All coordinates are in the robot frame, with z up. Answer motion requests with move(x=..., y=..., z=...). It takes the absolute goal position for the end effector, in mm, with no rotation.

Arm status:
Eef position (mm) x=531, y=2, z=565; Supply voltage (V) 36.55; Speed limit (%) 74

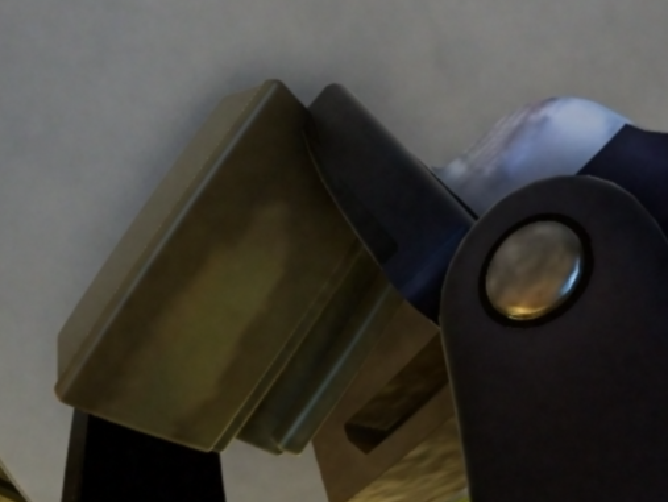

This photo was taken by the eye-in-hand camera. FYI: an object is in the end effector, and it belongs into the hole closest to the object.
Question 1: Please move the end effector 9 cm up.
move(x=531, y=2, z=655)
